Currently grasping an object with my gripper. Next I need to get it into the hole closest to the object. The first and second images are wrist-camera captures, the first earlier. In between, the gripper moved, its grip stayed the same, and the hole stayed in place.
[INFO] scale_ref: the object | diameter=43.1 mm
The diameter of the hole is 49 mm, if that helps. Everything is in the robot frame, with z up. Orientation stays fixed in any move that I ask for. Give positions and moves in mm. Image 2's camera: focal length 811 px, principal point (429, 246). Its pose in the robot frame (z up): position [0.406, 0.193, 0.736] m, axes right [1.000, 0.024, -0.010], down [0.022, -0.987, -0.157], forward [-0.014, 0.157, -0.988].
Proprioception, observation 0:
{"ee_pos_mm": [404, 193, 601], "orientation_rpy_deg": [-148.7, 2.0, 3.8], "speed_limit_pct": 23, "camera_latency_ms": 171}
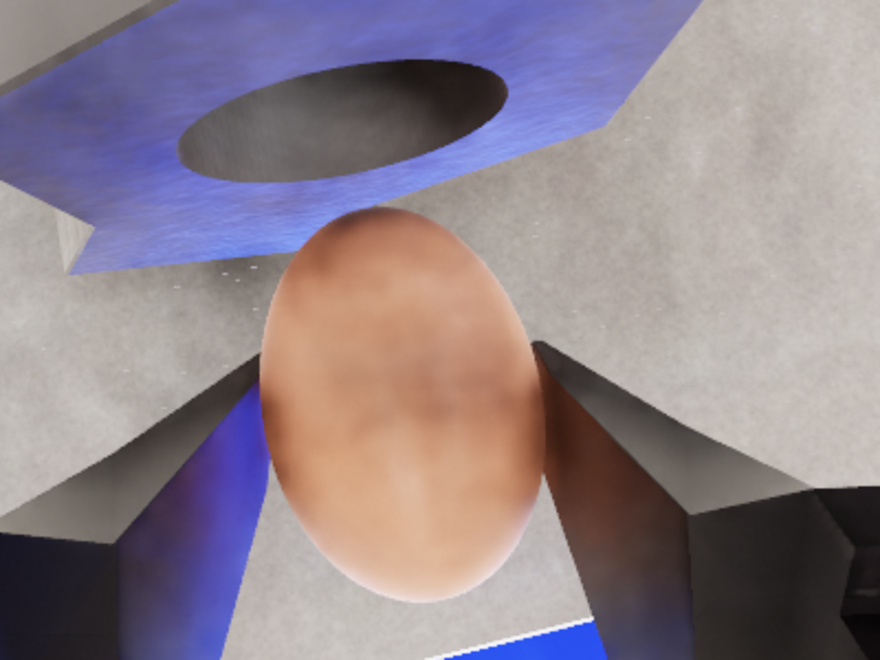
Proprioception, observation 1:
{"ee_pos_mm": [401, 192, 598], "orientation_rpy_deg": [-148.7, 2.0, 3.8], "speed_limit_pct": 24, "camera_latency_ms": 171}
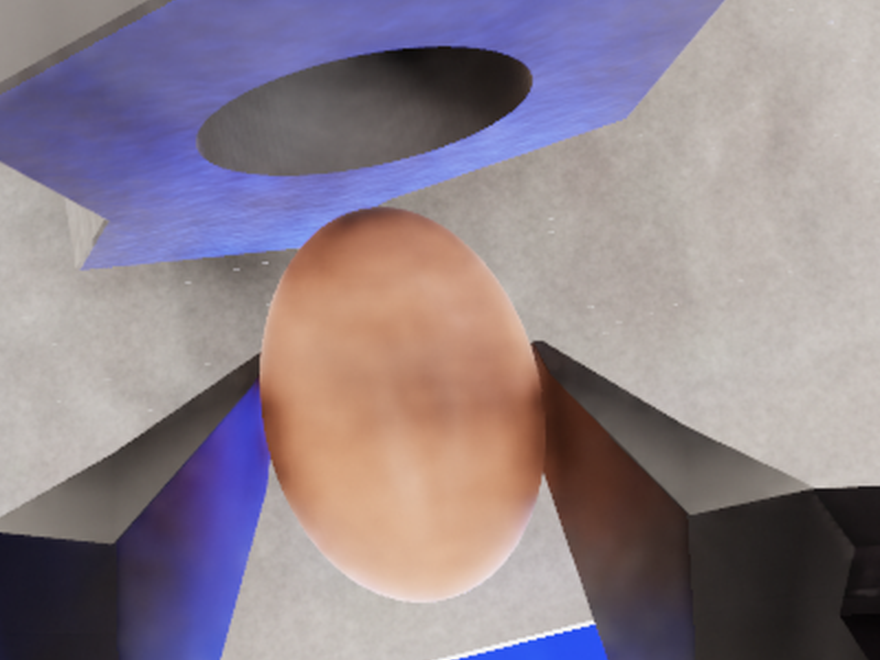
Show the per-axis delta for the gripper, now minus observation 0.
[-3, -1, -3]
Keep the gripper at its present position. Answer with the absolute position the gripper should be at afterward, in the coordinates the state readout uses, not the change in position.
[401, 192, 598]
